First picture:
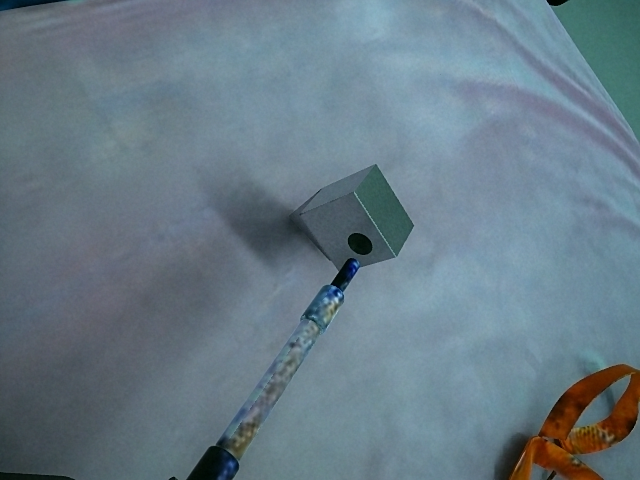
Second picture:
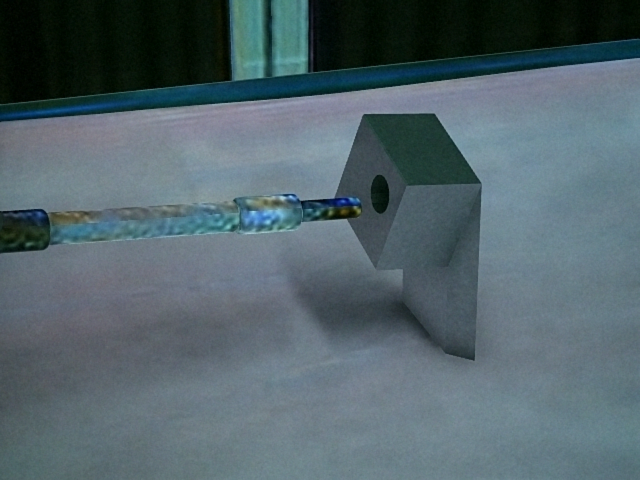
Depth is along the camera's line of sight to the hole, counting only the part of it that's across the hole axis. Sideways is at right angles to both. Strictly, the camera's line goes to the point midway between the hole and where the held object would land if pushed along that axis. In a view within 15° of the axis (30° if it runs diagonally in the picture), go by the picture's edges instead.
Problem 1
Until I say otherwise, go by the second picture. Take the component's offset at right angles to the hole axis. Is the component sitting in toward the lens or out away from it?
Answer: in

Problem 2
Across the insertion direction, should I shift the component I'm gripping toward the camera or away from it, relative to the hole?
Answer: I should shift it away from the camera.

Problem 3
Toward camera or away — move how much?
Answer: 1.6 mm away from the camera.

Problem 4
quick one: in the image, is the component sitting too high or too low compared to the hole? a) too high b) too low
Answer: b

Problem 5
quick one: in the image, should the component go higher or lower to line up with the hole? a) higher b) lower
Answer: a

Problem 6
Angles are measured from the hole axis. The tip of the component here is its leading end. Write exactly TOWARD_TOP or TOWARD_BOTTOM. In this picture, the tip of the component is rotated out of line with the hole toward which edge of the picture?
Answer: TOWARD_TOP
